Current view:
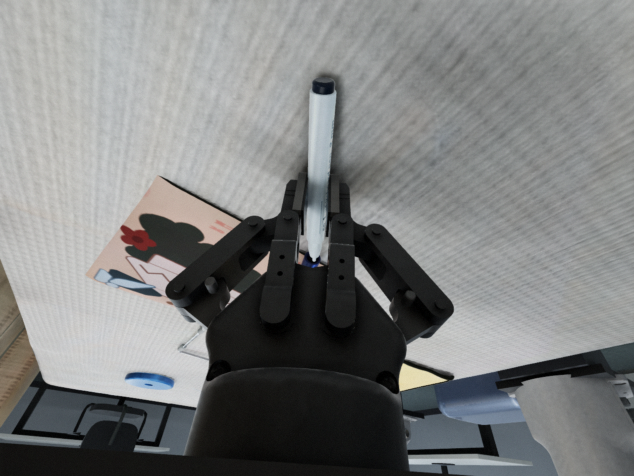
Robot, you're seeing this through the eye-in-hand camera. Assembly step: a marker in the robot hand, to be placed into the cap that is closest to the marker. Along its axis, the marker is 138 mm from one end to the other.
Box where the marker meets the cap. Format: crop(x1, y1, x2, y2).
crop(250, 220, 350, 320)
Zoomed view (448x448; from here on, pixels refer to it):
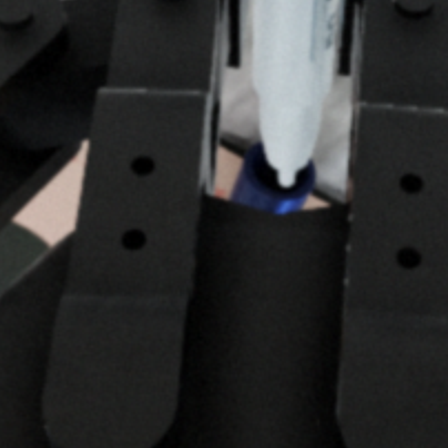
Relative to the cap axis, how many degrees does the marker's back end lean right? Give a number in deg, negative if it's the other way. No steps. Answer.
-14
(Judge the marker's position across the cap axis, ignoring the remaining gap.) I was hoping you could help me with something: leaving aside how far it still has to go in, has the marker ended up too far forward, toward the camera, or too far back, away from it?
forward
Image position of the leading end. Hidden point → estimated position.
(286, 180)
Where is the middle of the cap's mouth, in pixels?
(280, 168)
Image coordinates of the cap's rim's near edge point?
(270, 189)
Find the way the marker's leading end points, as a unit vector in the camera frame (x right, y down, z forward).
[-0.04, 0.71, 0.71]
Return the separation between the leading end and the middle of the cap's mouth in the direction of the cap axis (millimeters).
7.4 mm
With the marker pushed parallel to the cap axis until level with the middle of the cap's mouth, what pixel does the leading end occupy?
(276, 202)
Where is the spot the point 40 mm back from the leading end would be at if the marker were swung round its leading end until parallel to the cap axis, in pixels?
(350, 41)
